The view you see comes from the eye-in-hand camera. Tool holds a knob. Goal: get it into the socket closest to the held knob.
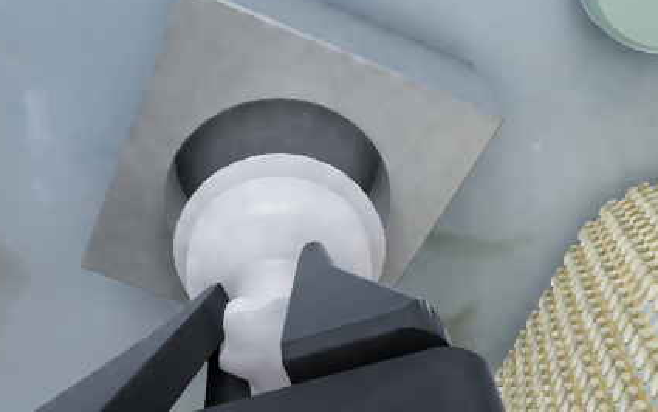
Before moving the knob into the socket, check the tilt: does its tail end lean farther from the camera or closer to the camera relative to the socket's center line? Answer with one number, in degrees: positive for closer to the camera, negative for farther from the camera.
1.6
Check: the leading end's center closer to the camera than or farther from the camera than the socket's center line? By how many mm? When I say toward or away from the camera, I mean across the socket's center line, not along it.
9.6 mm farther
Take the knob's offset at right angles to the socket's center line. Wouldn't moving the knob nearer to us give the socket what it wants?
Yes
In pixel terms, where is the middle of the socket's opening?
(275, 205)
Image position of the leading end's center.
(278, 248)
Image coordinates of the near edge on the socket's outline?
(275, 97)
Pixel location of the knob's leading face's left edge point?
(175, 248)
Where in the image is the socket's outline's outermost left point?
(164, 206)
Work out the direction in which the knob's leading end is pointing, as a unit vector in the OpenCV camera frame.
[0.08, -0.52, 0.85]
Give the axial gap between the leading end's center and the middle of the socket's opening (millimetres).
5.2
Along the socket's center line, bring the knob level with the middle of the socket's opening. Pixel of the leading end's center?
(278, 237)
